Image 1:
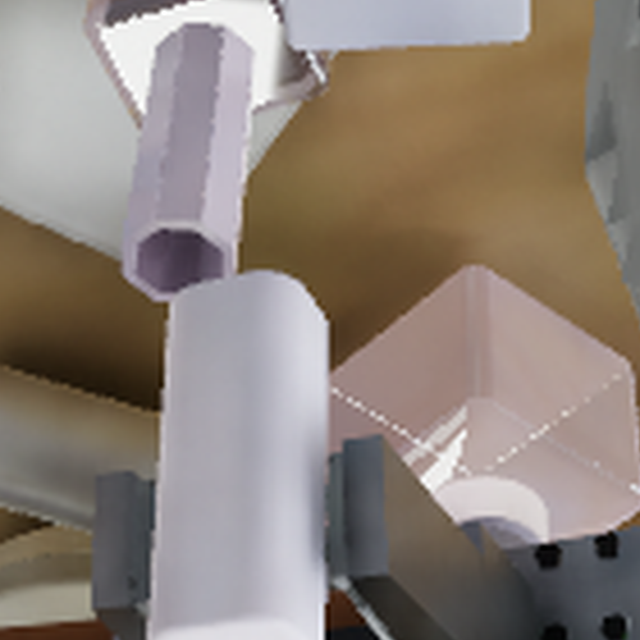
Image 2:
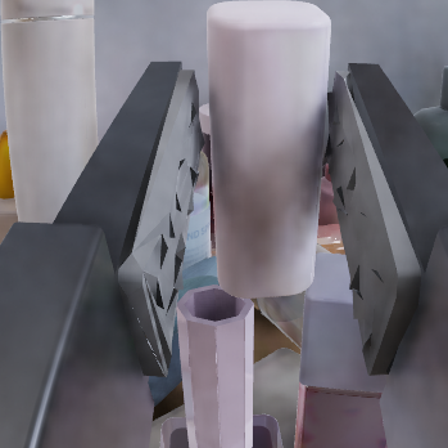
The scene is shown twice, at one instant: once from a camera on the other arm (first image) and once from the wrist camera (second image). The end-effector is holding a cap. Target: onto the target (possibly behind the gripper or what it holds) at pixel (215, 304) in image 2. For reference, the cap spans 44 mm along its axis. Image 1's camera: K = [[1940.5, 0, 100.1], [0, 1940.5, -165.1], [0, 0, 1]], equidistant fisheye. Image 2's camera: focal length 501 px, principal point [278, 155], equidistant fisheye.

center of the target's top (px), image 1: [178, 262]
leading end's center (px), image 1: [248, 314]
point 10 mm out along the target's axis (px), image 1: [169, 321]
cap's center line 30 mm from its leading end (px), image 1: [240, 545]
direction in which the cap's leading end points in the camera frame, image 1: [0.07, -0.66, 0.75]
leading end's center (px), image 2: [263, 266]
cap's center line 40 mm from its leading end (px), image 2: [266, 33]
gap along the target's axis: 9.1 mm
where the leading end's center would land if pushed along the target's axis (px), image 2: [263, 310]
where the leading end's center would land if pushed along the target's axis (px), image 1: [253, 261]
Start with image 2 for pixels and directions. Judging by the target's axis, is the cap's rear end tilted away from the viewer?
no
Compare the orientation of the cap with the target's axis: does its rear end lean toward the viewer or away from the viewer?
toward
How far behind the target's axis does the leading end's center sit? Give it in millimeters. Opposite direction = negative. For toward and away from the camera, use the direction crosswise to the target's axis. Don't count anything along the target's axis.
-2.2
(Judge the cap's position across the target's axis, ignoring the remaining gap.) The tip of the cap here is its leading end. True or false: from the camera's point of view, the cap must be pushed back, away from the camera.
True
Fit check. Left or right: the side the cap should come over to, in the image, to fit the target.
Left
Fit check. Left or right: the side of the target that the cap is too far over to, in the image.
Right
